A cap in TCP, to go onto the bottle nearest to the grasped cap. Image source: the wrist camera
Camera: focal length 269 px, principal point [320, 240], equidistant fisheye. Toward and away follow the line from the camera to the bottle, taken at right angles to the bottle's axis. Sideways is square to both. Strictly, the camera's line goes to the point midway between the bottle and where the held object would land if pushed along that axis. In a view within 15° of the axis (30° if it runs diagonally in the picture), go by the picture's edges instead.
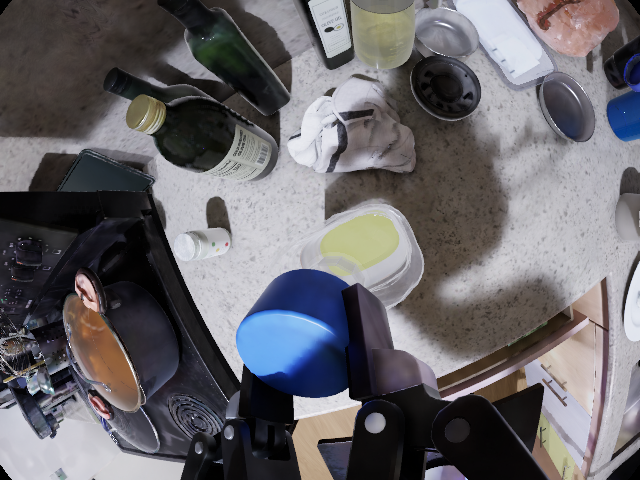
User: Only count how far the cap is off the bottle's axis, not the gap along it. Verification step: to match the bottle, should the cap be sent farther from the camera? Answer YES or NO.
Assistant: YES

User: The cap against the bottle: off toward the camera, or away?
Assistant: toward the camera

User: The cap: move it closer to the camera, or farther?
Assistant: Farther

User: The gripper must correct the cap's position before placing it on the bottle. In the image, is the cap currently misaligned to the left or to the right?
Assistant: To the left

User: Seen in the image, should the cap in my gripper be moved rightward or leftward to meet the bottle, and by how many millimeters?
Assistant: Rightward, 2.0 mm

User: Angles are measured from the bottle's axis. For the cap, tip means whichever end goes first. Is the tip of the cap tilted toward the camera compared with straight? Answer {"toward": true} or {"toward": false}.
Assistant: {"toward": true}
